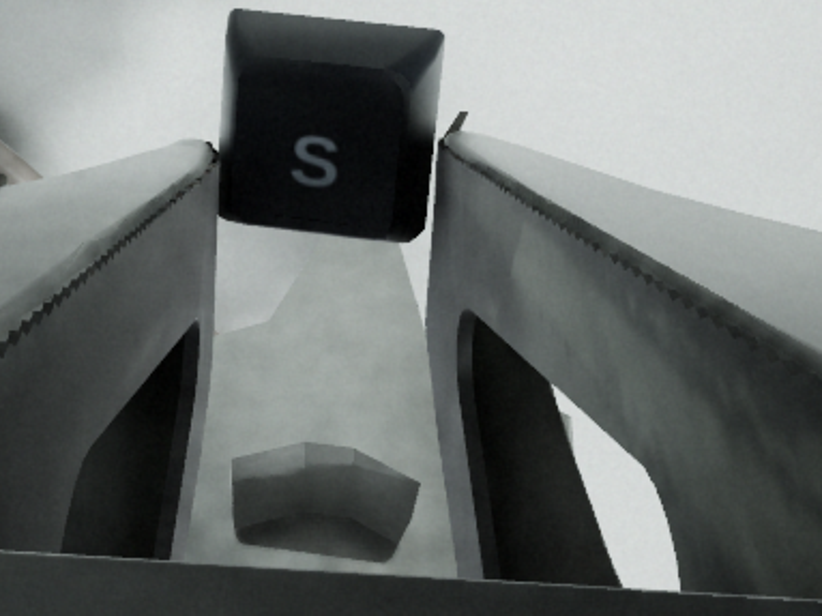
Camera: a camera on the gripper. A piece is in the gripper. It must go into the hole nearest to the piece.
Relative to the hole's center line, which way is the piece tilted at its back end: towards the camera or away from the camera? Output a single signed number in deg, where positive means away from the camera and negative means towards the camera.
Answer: 14.7
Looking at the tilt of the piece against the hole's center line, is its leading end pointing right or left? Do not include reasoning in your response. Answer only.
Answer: left
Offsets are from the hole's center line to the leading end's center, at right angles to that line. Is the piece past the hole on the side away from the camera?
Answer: No
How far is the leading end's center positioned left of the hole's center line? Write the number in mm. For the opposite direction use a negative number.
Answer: 0.8
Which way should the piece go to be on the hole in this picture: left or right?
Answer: right
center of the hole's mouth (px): (320, 496)
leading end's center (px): (315, 235)
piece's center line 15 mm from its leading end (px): (329, 63)
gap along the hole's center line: 34.5 mm
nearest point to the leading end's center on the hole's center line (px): (324, 220)
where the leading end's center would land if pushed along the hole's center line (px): (312, 513)
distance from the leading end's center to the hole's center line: 2.1 mm
